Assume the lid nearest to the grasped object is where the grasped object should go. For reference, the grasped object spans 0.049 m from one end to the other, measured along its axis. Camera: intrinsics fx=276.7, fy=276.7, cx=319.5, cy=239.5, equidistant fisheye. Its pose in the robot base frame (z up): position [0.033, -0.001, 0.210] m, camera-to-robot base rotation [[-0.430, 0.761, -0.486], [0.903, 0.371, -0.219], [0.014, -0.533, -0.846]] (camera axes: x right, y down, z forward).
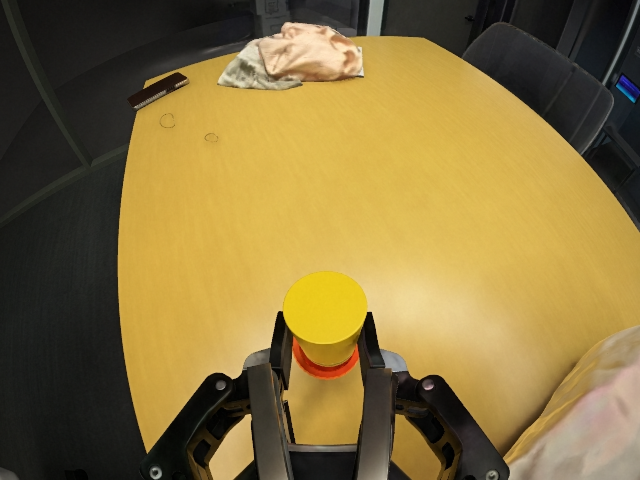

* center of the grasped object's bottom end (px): (329, 341)
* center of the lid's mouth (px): (327, 343)
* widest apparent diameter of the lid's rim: 56 px
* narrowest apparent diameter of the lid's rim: 53 px
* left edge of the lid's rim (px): (298, 343)
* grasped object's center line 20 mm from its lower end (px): (327, 329)
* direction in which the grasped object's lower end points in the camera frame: [0.07, 0.68, 0.73]
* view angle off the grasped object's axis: 22 degrees
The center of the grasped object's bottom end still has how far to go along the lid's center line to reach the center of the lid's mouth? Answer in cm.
Unclear from nearly end-on: about 0.6 to 2.7 cm. A look from the side would settle it.
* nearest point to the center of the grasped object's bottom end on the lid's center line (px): (328, 339)
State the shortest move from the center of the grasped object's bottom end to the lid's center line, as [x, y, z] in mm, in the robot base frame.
[-1.1, -1.2, 0.0]
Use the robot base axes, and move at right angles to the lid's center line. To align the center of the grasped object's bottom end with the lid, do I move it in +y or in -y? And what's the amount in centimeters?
0.1 cm -y
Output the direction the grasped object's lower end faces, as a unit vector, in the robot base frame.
[0.13, 0.16, -0.98]
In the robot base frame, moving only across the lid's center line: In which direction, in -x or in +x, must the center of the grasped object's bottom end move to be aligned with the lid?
-x
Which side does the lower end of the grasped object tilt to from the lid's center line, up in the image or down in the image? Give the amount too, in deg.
11 degrees down
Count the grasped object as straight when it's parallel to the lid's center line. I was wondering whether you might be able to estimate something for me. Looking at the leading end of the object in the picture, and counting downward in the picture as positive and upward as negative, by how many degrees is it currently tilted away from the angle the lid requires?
+11°
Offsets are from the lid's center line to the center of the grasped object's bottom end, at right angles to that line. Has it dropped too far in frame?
Yes
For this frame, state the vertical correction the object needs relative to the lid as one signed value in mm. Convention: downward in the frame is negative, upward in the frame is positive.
+2 mm
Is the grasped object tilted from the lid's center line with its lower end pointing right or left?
right
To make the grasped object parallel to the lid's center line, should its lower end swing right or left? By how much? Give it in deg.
5 degrees left
